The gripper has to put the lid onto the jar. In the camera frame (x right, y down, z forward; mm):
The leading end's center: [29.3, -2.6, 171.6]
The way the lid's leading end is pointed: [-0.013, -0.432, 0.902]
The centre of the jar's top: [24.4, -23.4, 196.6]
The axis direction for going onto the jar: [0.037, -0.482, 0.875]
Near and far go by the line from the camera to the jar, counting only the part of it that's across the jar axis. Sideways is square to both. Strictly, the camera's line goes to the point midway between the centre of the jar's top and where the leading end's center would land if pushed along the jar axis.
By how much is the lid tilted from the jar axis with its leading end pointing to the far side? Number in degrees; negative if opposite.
+2
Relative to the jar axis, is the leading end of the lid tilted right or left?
Left
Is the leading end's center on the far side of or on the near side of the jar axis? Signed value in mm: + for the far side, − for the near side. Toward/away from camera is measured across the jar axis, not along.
+7.5
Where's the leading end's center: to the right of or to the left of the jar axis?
Right
